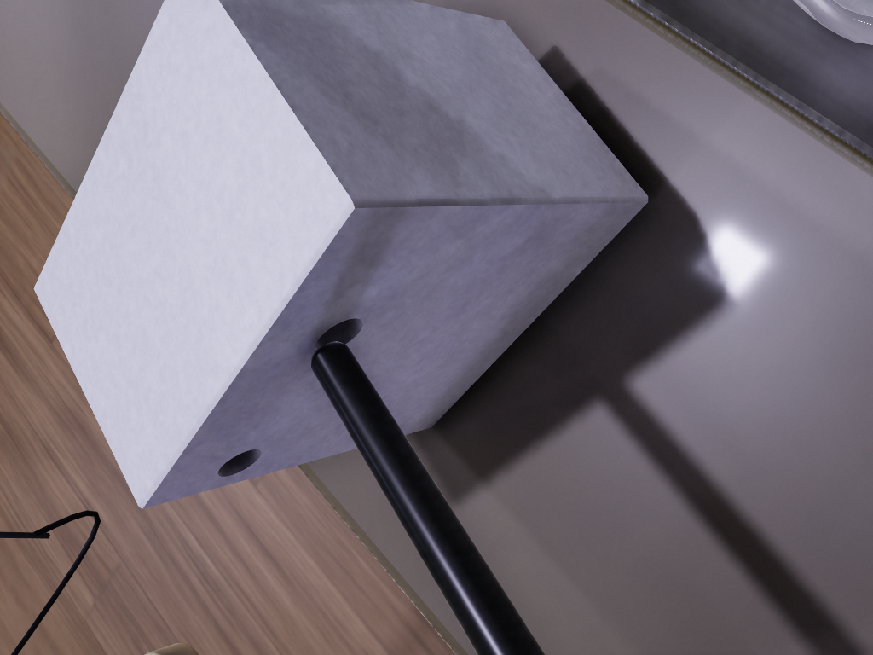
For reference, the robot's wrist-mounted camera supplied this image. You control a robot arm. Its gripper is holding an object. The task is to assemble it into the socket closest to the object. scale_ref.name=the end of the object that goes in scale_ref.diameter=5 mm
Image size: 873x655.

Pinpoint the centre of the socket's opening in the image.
[339, 335]
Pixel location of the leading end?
[326, 352]
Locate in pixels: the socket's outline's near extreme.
[333, 325]
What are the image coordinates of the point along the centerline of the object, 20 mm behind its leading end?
[418, 503]
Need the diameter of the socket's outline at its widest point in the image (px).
54
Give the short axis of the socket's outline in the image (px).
21
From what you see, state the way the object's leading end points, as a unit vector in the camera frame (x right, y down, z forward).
[-0.51, -0.72, 0.47]
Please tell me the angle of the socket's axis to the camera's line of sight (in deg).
67
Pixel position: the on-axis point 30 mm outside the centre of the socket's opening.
[487, 575]
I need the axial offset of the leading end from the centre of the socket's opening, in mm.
1.2
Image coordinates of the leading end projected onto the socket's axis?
[344, 343]
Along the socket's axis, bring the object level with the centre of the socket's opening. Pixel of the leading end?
[321, 343]
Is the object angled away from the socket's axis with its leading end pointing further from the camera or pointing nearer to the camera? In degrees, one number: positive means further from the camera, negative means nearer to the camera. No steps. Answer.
8
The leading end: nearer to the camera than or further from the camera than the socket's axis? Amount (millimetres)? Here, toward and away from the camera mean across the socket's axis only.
0.7 mm nearer
